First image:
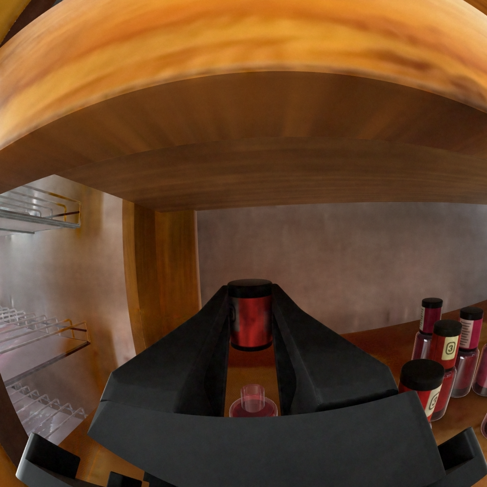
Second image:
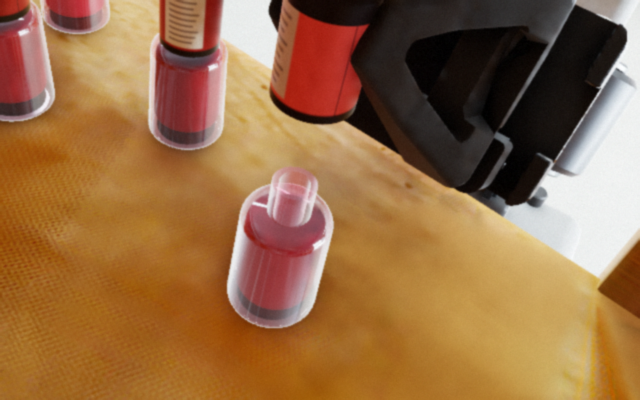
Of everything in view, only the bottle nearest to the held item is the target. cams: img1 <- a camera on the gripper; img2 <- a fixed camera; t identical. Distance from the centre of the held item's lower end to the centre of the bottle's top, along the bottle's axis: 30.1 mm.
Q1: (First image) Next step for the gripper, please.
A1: It's lined up and straight, so guide it straight on.
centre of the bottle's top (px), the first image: [252, 389]
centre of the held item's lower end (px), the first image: [251, 342]
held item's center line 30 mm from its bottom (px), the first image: [249, 285]
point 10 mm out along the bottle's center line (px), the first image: [251, 375]
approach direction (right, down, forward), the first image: [0.05, 1.00, -0.02]
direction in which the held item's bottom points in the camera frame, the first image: [0.03, 1.00, 0.01]
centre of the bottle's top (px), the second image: [295, 182]
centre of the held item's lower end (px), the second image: [312, 96]
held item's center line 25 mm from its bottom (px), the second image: [333, 4]
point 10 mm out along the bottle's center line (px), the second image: [300, 156]
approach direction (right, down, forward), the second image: [-0.18, 0.67, 0.72]
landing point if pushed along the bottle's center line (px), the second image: [294, 181]
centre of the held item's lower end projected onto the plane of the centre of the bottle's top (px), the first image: [253, 390]
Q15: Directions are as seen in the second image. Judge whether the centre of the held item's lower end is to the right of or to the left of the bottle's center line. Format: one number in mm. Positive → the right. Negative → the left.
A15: 0
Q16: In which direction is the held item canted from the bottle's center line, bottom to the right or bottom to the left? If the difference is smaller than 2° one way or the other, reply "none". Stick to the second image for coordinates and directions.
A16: none
